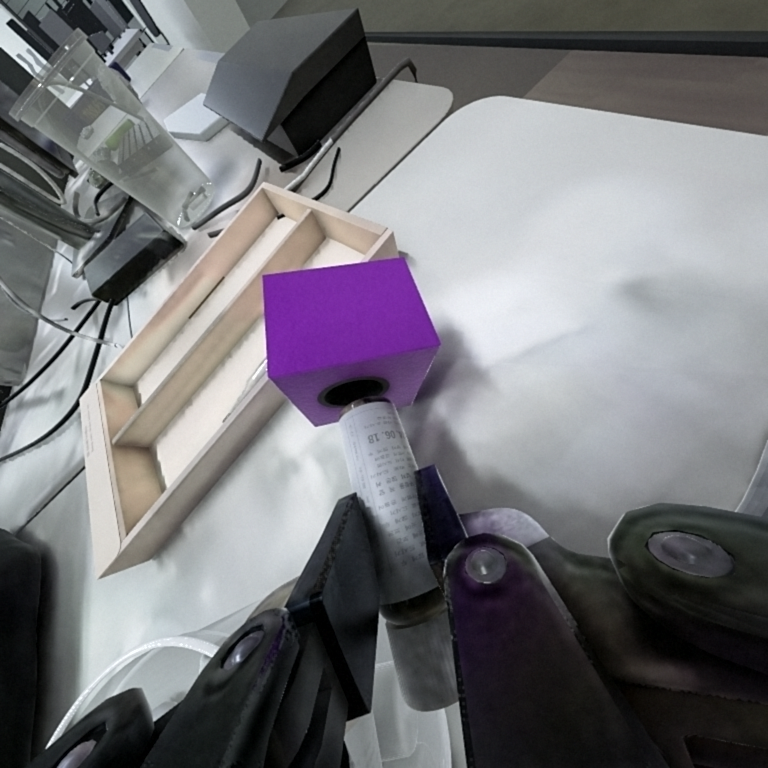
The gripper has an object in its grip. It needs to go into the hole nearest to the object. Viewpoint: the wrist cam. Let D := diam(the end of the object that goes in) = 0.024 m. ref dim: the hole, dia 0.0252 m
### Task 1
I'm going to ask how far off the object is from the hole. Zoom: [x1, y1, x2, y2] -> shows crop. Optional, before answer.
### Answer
[170, 240, 620, 690]
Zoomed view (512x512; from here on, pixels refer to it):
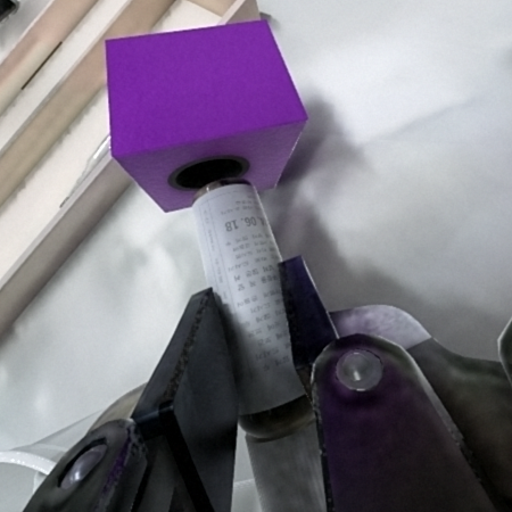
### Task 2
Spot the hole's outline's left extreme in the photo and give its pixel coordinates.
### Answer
(176, 182)
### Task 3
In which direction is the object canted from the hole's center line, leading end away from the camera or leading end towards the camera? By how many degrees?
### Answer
Away, 9 deg
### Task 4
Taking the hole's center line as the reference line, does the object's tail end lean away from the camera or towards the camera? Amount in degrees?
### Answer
Towards, 9 deg
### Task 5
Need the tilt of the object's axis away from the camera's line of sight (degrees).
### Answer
63 deg
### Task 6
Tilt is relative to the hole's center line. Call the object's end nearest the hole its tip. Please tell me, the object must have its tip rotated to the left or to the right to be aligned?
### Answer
To the right.
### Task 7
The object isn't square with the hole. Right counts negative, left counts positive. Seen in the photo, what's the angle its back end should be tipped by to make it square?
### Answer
3°
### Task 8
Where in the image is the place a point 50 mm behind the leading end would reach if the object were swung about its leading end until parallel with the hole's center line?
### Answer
(259, 352)
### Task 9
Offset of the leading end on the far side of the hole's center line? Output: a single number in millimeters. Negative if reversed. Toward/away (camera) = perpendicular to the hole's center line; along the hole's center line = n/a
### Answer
+1.5
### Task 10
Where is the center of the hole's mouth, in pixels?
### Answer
(210, 175)
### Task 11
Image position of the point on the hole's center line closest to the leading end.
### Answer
(214, 194)
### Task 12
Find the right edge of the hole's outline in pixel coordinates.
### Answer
(242, 167)
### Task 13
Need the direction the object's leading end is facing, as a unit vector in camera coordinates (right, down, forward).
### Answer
[-0.29, -0.80, 0.53]
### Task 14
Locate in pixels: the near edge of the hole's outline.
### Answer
(206, 160)
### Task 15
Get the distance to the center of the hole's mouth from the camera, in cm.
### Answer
9.7 cm
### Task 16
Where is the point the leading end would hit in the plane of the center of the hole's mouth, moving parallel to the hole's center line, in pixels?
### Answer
(218, 174)
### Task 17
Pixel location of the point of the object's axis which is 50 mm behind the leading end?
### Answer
(269, 355)
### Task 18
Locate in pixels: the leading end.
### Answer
(222, 193)
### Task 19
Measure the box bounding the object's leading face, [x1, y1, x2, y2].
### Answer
[190, 175, 253, 208]
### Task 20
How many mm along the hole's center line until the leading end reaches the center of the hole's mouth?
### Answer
7.6 mm
